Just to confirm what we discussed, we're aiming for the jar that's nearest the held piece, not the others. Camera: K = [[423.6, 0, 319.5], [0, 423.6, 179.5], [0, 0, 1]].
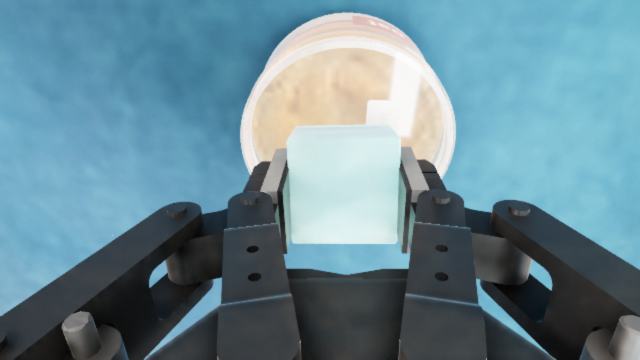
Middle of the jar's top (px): [346, 147]
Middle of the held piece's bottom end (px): [343, 170]
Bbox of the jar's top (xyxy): [240, 38, 455, 230]
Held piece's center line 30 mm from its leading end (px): [343, 192]
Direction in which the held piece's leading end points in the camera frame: [0.04, -0.26, 0.97]
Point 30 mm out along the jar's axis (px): [348, 188]

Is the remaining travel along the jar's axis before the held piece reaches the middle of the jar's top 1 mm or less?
No
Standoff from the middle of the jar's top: 11.9 mm
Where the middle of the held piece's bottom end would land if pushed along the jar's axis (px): [342, 155]
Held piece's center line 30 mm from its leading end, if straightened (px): [343, 217]

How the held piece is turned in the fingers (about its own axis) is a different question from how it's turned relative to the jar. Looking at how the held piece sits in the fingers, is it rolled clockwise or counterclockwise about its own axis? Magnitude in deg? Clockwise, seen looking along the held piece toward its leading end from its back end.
0 degrees

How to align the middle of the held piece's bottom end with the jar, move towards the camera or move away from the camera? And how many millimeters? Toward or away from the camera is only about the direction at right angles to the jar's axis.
Towards, 3.9 mm

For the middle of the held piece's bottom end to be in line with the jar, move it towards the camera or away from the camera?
Towards

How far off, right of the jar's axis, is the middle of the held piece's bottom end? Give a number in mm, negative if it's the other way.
-1.7

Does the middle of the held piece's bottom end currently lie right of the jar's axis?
No

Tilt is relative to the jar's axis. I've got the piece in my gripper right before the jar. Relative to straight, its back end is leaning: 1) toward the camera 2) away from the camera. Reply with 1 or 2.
1
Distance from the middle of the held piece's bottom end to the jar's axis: 4.3 mm
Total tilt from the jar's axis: 18 degrees
